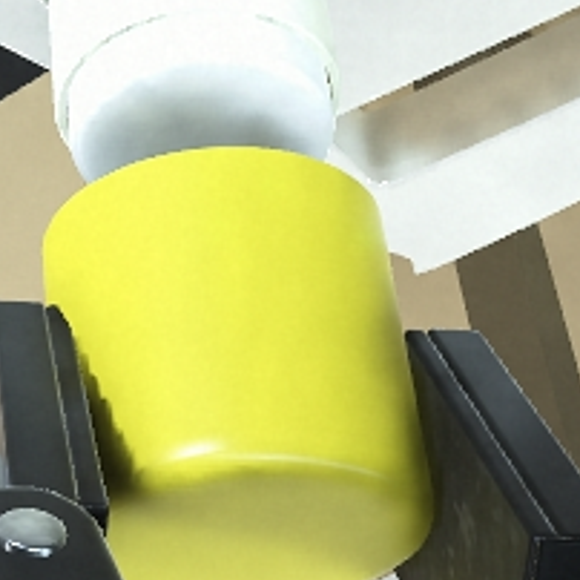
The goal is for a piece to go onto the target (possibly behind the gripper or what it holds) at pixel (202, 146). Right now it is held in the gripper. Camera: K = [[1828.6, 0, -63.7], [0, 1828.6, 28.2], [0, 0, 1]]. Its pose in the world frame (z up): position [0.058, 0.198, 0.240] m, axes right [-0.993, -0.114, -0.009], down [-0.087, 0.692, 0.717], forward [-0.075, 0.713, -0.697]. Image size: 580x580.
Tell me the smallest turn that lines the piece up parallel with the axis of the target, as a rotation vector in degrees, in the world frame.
[5, 2, 0]
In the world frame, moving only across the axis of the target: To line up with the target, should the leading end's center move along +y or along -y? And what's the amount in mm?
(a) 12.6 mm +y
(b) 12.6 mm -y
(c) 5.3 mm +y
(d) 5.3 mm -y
d
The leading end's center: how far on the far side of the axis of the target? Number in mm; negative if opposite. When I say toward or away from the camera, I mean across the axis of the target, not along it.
5.5
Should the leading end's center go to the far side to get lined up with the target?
No
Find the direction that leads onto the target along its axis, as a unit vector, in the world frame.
[0.00, 0.00, -1.00]
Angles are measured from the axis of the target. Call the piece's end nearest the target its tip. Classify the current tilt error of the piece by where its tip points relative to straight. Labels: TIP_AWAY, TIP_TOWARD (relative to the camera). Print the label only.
TIP_TOWARD
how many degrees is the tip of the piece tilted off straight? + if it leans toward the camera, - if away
+5°
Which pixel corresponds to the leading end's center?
(210, 242)
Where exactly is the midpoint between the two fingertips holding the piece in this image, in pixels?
(219, 406)
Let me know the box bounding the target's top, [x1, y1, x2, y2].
[71, 56, 336, 228]
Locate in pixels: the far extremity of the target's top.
(212, 227)
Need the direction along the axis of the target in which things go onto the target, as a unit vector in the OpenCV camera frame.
[0.01, -0.72, 0.70]
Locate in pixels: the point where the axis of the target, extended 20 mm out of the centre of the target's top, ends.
(224, 325)
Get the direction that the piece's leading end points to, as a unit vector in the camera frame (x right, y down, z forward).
[-0.01, -0.78, 0.63]
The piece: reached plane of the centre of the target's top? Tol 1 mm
No
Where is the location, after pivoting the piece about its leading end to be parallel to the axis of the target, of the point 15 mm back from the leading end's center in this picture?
(227, 379)
